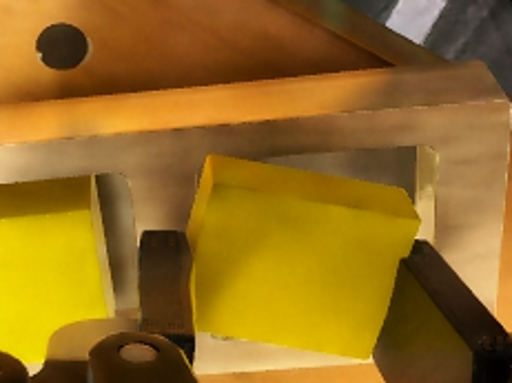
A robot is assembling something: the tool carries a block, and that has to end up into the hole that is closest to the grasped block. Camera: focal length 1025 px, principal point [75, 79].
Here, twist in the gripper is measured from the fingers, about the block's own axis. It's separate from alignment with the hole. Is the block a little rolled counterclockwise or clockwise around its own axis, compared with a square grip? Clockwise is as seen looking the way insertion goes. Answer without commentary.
Clockwise
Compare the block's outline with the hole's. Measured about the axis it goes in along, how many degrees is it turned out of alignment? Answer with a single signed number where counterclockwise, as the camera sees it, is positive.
-17 degrees
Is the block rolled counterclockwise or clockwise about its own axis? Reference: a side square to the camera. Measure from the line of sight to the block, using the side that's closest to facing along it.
Clockwise
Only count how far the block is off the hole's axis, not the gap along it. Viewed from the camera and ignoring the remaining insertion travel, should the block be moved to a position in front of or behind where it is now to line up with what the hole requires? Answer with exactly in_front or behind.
behind
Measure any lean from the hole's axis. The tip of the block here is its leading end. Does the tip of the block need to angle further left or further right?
Further right
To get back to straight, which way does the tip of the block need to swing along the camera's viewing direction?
Toward the camera
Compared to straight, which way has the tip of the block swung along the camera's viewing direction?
Away from the camera
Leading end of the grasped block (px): [283, 240]
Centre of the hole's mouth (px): [317, 247]
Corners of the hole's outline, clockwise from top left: [194, 163], [436, 141], [430, 326], [210, 342]
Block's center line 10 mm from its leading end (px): [294, 273]
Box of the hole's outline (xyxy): [194, 141, 436, 342]
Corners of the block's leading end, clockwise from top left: [204, 151], [404, 187], [358, 324], [168, 291]
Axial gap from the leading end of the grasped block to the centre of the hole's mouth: 9.6 mm
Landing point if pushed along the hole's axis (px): [275, 207]
